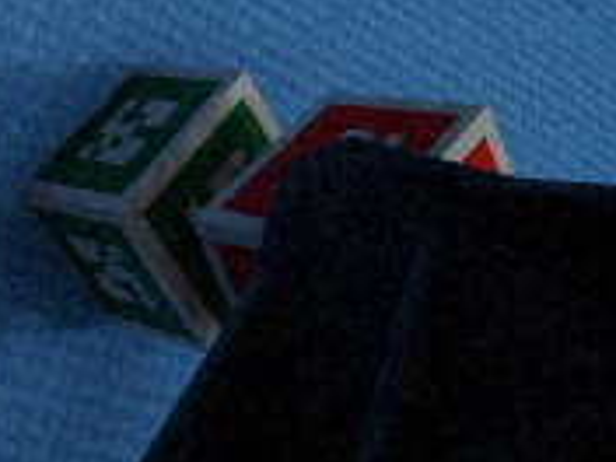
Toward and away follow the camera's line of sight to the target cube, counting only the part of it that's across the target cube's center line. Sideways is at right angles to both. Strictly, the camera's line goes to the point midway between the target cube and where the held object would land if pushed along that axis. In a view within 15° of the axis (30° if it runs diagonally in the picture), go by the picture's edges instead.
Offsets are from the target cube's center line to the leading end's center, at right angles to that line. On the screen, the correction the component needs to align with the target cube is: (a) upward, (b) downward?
(a) upward

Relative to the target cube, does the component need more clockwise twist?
No.

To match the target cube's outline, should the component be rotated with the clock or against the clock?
against
